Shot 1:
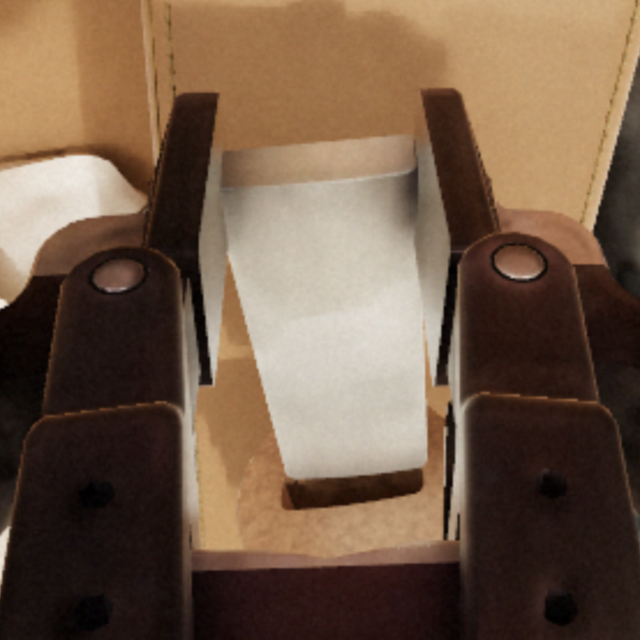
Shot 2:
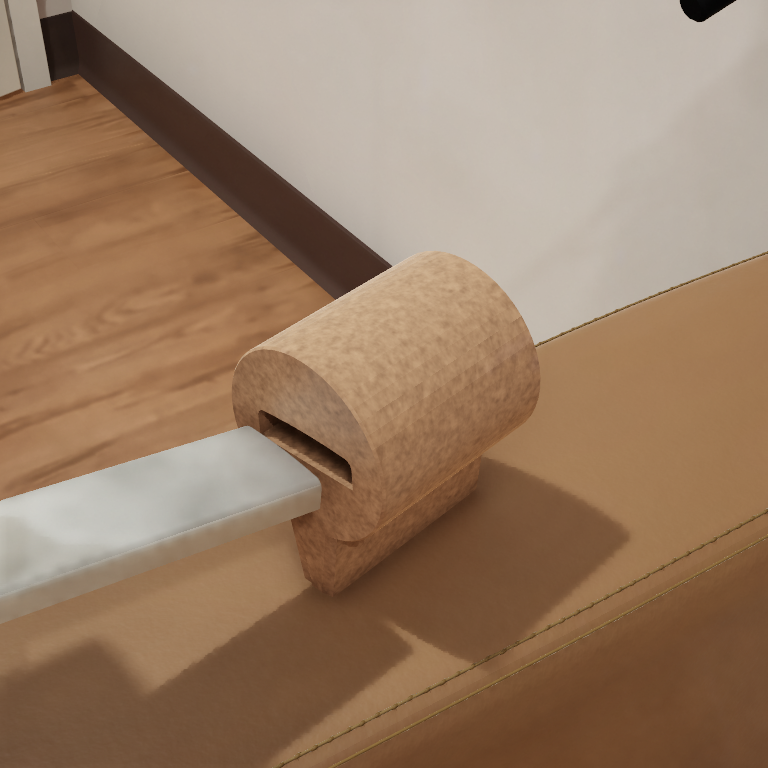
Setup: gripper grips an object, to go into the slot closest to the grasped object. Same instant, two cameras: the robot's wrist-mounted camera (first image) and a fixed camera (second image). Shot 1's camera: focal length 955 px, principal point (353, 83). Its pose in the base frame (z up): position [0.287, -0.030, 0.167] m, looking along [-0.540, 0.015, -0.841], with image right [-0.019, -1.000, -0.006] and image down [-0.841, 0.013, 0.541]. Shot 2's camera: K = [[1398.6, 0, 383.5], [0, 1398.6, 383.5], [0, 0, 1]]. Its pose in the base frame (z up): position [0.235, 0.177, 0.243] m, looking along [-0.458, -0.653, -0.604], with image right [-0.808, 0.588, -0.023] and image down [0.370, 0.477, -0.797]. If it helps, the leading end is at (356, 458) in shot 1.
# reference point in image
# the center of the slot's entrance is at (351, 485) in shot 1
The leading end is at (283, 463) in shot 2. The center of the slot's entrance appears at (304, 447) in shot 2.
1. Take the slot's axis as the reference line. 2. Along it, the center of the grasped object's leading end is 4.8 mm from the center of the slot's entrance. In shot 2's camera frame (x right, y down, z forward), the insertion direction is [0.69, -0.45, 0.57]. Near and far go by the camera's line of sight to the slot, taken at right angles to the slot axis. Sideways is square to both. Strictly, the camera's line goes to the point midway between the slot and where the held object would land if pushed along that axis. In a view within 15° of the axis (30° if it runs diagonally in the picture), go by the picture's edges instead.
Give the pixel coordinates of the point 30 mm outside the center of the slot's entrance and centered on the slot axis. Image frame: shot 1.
(319, 388)
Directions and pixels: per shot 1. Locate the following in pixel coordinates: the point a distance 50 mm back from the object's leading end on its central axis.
(336, 322)
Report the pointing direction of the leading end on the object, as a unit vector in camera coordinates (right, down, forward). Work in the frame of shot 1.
[0.07, 0.72, 0.69]
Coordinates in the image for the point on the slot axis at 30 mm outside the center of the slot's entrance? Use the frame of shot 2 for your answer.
(198, 516)
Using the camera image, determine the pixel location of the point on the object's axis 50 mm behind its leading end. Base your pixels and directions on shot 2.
(77, 530)
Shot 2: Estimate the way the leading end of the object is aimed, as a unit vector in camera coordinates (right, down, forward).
[0.77, -0.23, 0.60]
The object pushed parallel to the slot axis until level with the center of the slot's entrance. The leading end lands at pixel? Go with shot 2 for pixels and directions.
(298, 452)
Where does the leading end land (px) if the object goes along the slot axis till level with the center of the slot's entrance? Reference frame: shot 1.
(360, 473)
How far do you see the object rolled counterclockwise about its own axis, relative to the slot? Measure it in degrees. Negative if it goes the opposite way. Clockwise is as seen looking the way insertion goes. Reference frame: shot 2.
1
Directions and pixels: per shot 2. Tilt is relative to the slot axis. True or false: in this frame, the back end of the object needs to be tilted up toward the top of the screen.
False
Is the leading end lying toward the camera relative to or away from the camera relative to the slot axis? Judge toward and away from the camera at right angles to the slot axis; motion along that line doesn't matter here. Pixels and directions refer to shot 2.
Away
